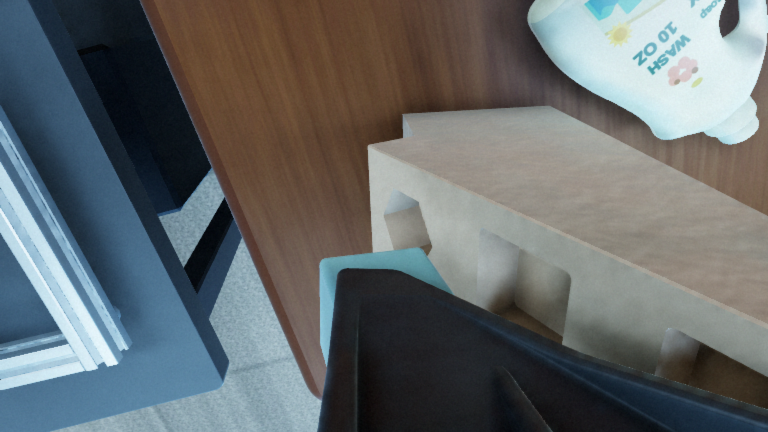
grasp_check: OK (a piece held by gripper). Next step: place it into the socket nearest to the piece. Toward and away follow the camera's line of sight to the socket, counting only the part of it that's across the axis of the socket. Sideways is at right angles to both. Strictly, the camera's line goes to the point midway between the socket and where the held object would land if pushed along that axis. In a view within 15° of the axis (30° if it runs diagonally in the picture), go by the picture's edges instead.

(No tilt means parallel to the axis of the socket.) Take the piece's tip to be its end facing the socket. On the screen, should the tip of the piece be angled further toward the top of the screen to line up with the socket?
Yes
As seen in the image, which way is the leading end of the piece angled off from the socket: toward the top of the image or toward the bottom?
bottom
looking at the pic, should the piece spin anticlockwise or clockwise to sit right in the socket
anticlockwise
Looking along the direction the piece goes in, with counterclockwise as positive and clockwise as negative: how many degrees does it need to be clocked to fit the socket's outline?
5°
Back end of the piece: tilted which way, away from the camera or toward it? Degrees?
Away from the camera, 7°
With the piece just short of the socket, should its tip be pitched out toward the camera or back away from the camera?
Back away from the camera
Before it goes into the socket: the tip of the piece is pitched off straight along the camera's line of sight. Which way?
Toward the lens
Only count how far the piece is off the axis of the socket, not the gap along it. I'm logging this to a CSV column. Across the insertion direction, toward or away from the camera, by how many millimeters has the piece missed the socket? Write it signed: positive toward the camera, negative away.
-2.6
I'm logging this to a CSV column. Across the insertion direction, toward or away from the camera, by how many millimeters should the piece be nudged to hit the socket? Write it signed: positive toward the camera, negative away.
2.6
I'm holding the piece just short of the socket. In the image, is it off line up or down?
up
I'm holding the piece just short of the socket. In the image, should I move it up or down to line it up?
down
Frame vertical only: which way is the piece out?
Toward the top
